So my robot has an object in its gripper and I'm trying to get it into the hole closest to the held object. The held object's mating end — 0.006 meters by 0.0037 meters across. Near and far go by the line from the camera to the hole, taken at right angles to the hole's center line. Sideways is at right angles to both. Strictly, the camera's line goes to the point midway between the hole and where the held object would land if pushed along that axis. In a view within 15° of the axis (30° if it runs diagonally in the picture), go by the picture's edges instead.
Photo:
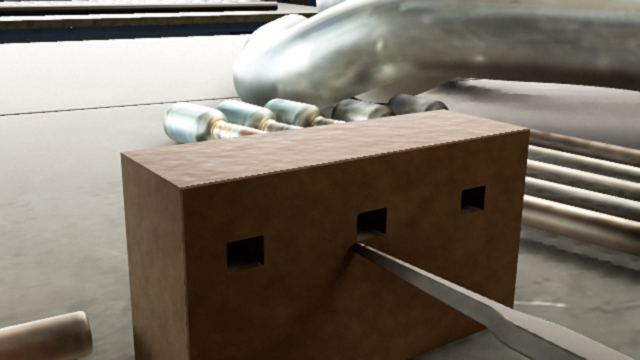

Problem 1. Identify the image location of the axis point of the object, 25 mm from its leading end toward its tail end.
(419, 278)

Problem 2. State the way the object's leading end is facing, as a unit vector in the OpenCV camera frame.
[-0.58, -0.23, 0.78]

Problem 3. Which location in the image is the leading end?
(355, 246)

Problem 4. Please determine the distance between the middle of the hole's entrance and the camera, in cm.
19.4 cm

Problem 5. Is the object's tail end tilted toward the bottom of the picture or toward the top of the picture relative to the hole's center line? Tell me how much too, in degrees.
0°

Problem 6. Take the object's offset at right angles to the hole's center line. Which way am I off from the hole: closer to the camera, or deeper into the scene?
Closer to the camera.

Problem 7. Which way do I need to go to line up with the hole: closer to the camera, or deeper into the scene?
Deeper into the scene.

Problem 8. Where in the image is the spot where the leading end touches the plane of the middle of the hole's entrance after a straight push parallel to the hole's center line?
(354, 245)

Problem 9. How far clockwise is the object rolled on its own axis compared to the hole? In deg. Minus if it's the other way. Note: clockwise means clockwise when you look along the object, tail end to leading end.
21

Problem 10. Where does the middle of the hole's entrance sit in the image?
(372, 224)

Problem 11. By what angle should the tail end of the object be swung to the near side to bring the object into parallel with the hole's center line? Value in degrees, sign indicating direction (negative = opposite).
0

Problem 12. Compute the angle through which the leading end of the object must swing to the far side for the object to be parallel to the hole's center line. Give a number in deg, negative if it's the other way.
0
